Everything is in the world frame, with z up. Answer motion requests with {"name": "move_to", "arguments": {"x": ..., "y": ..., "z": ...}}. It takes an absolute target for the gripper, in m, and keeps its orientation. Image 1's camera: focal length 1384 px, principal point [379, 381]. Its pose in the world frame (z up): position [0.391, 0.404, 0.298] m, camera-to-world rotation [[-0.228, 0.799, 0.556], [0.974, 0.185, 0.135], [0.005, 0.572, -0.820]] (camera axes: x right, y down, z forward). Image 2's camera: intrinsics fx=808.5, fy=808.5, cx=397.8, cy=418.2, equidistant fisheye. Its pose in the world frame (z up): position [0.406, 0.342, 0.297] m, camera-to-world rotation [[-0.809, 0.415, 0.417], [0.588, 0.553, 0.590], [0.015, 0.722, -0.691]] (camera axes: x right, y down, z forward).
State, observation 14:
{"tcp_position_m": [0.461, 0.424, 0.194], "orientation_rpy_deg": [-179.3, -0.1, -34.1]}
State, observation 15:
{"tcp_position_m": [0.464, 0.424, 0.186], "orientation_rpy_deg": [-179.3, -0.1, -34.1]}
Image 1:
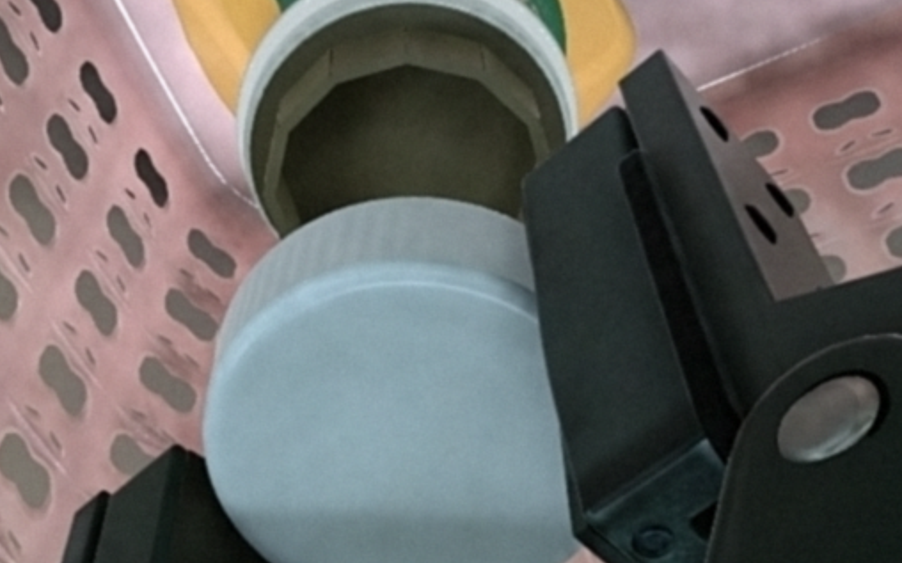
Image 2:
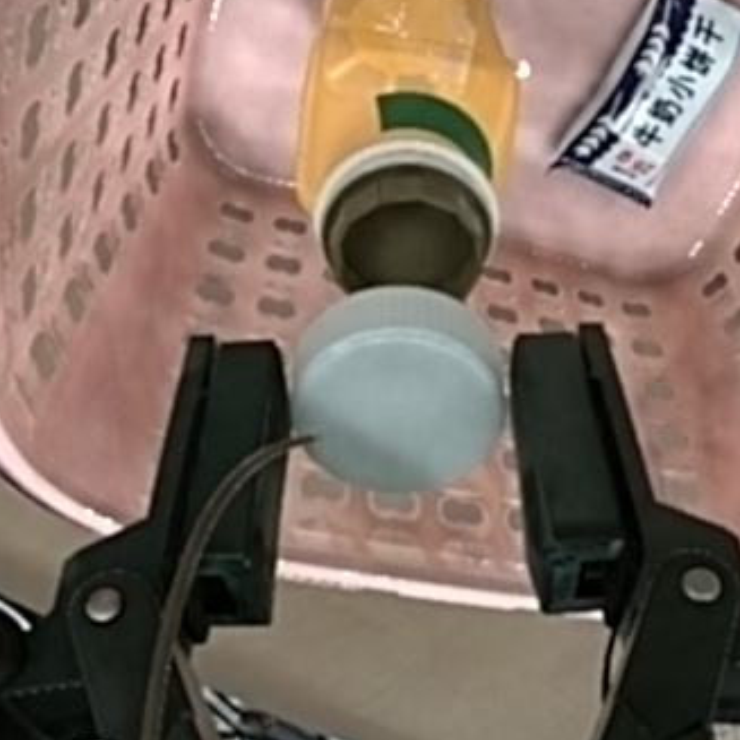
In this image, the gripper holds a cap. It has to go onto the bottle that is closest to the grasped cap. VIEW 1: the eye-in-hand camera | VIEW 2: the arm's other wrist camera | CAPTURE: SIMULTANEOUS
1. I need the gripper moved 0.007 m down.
{"name": "move_to", "arguments": {"x": 0.464, "y": 0.424, "z": 0.179}}
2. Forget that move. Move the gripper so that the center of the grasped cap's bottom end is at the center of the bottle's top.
{"name": "move_to", "arguments": {"x": 0.460, "y": 0.423, "z": 0.154}}
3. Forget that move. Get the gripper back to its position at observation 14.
{"name": "move_to", "arguments": {"x": 0.461, "y": 0.424, "z": 0.194}}
